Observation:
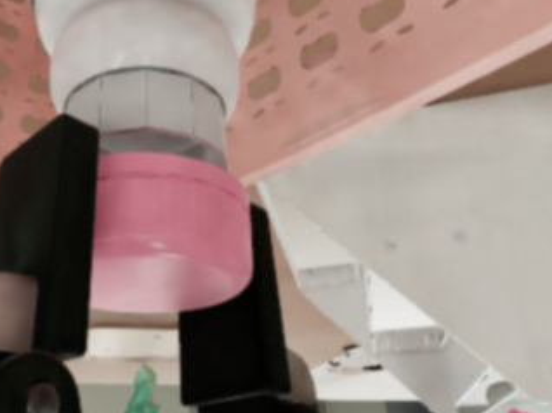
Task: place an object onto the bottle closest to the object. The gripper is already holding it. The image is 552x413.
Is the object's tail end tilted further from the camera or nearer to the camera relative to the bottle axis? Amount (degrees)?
1° further
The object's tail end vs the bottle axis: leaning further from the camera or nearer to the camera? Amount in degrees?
1° further
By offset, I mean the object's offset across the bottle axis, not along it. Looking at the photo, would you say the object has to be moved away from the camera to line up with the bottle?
Yes
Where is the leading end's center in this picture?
(144, 204)
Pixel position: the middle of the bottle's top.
(145, 173)
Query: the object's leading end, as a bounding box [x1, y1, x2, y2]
[38, 152, 248, 242]
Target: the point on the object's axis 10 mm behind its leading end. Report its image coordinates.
(142, 253)
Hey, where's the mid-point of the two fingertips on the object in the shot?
(144, 179)
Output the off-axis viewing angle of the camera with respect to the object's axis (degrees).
65
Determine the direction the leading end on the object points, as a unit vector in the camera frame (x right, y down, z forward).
[0.01, -0.88, 0.48]
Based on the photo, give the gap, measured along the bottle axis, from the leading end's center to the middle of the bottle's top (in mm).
8.7
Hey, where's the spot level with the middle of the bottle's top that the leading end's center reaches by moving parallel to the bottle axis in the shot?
(144, 165)
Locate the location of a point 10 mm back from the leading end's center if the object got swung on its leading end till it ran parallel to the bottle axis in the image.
(143, 253)
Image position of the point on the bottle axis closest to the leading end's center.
(144, 212)
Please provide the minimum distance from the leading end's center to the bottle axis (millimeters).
3.5
